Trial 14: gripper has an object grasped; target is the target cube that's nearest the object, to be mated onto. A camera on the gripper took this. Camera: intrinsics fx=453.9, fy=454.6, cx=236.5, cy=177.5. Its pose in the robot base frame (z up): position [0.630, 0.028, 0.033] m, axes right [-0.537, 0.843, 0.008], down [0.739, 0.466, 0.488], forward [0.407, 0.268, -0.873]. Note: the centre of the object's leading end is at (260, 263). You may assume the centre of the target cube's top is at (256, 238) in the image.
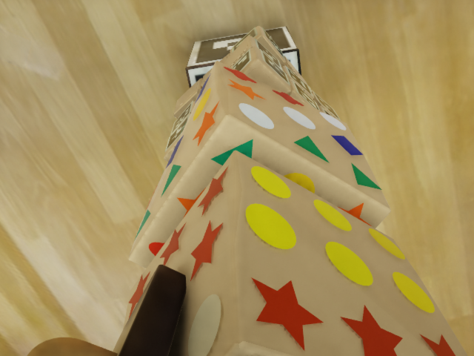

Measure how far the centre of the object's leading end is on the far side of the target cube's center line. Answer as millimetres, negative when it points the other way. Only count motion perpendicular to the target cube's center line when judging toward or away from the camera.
5.2

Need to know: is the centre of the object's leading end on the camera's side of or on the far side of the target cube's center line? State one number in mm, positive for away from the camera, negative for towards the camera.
5.2

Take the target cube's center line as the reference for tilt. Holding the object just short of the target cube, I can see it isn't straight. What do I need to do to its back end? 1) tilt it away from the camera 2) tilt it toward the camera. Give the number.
2

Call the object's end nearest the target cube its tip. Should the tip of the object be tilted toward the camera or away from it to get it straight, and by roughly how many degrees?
Away from the camera, 3°

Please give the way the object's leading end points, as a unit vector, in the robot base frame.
[-0.01, -0.08, -1.00]

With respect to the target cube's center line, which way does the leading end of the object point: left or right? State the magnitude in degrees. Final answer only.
Left, 3 degrees

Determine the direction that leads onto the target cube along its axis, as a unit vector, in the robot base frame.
[0.00, 0.00, -1.00]

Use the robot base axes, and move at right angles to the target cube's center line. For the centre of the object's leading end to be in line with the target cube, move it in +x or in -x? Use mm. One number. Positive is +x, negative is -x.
-3.7

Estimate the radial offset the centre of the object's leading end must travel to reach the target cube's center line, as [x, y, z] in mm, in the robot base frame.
[-3.7, -3.8, 0.0]

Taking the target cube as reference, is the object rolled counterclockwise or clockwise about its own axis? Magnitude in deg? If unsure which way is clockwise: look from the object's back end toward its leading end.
Clockwise, 1 degree

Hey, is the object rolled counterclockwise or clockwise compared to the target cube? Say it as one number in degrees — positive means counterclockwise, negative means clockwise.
-1
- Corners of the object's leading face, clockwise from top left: (233, 146), (395, 236), (280, 348), (129, 289)
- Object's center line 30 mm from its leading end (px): (275, 351)
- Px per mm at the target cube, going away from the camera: 2.8
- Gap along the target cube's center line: 4.8 mm
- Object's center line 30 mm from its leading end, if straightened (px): (267, 347)
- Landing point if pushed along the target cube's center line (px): (259, 252)
